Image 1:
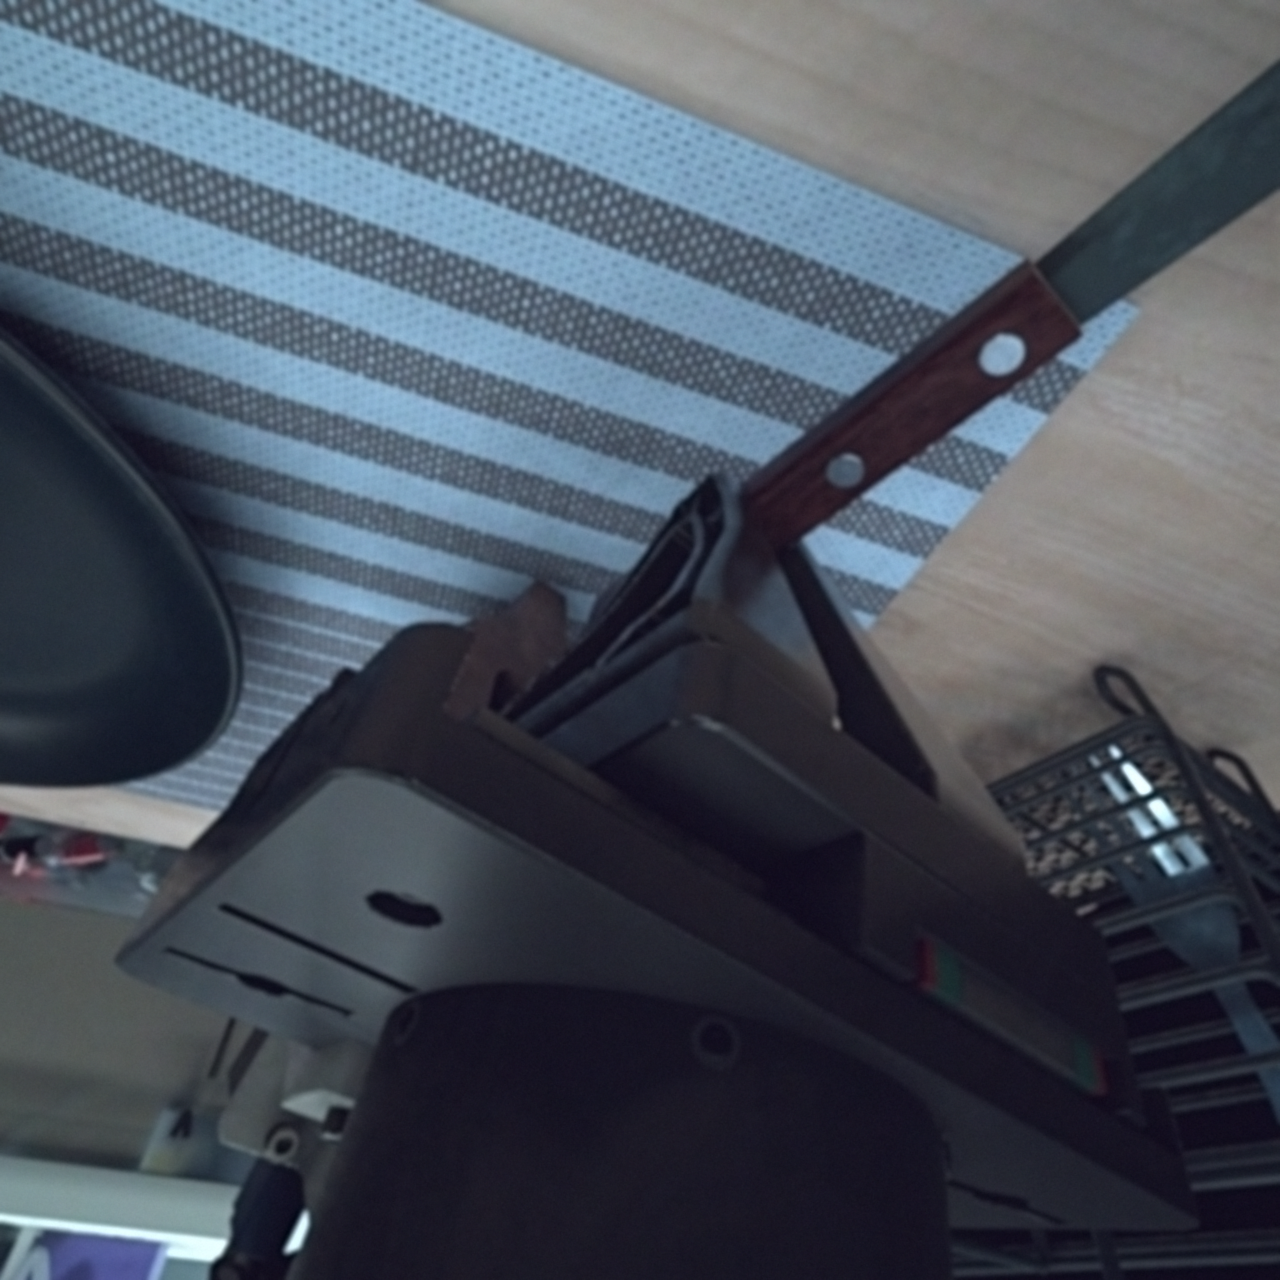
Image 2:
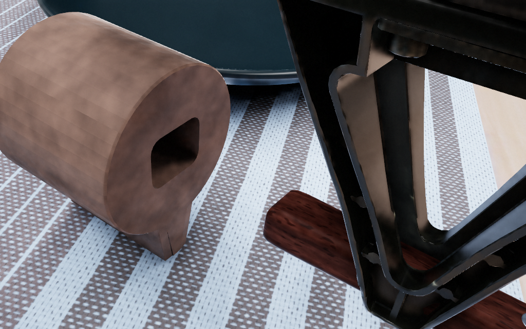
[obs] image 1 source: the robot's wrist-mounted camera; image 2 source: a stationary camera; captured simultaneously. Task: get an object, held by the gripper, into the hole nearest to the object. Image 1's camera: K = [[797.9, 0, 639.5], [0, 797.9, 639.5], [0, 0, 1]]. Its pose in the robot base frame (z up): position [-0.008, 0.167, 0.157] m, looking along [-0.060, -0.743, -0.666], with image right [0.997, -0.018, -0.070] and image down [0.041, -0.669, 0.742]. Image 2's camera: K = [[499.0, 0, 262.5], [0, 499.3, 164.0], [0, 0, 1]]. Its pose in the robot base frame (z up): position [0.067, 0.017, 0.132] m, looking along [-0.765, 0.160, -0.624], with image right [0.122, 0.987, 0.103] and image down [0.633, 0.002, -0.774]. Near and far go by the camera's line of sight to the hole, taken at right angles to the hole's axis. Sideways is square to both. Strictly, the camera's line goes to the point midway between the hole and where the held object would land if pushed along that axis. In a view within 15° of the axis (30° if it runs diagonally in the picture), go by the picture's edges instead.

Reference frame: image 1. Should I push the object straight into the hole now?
No. Turn the object 7° counterclockwise, as seen from its back end. Move the object 2.2 mm down in the image and 2.1 mm toward the camera. Then push it straight in.
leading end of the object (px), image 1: [612, 631]
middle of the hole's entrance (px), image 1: [527, 710]
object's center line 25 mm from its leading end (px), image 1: [691, 571]
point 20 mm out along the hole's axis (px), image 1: [576, 671]
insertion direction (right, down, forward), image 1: [-0.63, 0.48, 0.60]
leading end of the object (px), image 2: [276, 211]
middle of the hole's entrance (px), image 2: [176, 152]
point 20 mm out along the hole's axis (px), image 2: [234, 183]
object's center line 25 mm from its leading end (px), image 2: [363, 256]
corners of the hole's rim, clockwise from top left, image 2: [150, 144], [199, 113], [198, 159], [152, 193]
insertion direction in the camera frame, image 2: [-0.83, -0.41, 0.37]
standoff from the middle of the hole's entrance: 33.3 mm
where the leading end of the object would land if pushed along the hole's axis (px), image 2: [178, 159]
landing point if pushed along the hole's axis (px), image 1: [526, 699]

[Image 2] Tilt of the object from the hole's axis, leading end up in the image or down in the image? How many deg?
1° down

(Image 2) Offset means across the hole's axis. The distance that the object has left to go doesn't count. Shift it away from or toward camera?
Toward

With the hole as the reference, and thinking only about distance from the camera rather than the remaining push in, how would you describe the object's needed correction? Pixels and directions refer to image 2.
Closer to the camera
